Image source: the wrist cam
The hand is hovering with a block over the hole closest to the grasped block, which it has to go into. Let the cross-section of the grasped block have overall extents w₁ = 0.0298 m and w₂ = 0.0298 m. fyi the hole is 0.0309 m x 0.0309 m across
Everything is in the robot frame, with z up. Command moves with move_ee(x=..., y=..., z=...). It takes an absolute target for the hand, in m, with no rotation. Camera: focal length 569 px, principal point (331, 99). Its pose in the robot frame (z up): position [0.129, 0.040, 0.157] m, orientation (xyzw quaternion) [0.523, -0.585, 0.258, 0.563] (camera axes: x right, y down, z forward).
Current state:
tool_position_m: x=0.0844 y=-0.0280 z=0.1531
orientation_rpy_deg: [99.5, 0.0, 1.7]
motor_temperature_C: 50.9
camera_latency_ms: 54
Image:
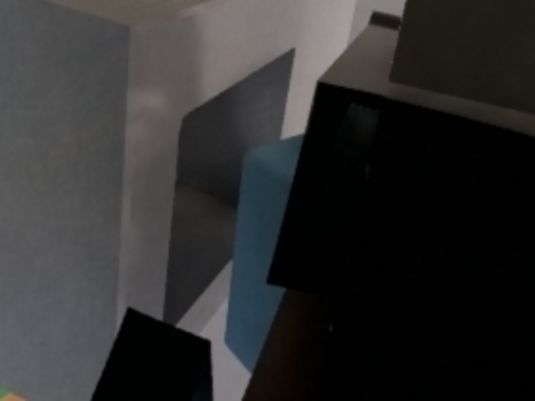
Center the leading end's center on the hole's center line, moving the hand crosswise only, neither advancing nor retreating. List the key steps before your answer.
Now at x=0.0844 y=-0.0280 z=0.1531
Move by x=0.0027 y=0.0031 z=0.0000
x: 0.0844 + 0.0027 = 0.0871
y: -0.0280 + 0.0031 = -0.0249
z: 0.1531 + 0.0000 = 0.1531
So: move_ee(x=0.0871, y=-0.0249, z=0.1531)

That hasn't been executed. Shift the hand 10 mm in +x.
move_ee(x=0.0944, y=-0.0280, z=0.1531)
